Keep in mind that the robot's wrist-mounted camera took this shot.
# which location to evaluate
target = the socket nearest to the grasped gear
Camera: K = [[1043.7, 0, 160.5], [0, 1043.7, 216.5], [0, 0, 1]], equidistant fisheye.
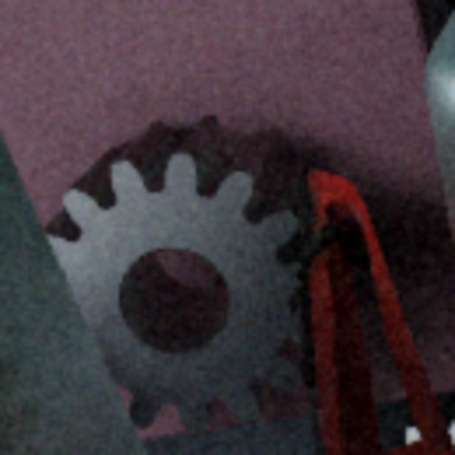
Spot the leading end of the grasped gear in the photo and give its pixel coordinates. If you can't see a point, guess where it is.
(202, 244)
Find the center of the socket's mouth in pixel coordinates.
(190, 252)
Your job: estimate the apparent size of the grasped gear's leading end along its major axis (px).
262 px
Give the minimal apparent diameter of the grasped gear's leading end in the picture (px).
245 px
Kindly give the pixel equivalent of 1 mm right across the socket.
5.8
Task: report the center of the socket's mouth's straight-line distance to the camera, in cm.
17.6 cm
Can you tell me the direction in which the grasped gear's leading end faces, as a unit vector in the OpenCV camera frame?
[0.19, -0.29, 0.94]
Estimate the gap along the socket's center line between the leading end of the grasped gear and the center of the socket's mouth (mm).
8 mm
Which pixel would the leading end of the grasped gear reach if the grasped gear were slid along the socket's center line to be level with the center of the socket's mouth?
(213, 240)
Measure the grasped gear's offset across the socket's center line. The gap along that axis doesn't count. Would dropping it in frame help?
Yes
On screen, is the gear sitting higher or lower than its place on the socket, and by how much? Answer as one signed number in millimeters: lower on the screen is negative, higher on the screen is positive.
+2 mm
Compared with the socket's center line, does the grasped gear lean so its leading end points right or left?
left
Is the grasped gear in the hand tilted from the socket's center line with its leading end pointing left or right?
left
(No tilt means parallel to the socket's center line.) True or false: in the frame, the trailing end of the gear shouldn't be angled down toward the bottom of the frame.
True
